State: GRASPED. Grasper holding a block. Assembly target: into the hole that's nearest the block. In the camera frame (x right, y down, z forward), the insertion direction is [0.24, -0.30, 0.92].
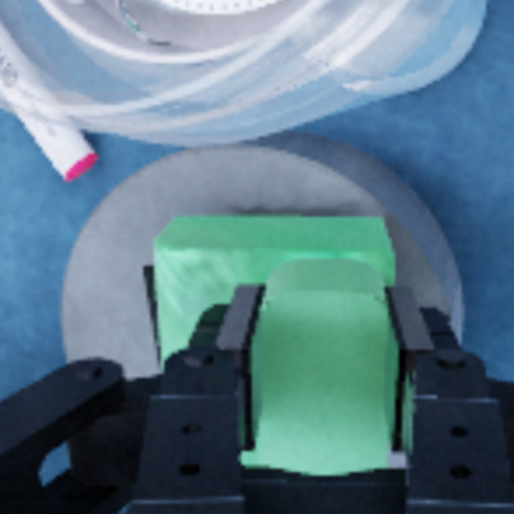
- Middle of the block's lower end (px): (278, 321)
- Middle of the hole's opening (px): (240, 359)
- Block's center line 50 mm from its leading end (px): (264, 400)
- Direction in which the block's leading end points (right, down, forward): [0.02, -0.31, 0.95]
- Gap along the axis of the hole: 12.0 mm
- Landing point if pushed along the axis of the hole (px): (289, 308)
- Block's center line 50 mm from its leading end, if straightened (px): (218, 396)
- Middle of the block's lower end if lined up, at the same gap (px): (227, 375)
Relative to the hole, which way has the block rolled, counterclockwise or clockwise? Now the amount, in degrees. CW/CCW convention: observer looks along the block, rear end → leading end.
Clockwise, 6°
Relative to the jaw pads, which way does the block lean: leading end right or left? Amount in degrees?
0°
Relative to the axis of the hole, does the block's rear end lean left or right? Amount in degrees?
Right, 13°
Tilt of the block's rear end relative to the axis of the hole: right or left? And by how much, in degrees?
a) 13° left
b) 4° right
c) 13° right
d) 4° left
c
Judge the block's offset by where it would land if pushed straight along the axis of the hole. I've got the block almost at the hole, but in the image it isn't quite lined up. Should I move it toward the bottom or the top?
bottom
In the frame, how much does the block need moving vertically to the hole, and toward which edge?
19.7 mm, toward the bottom edge
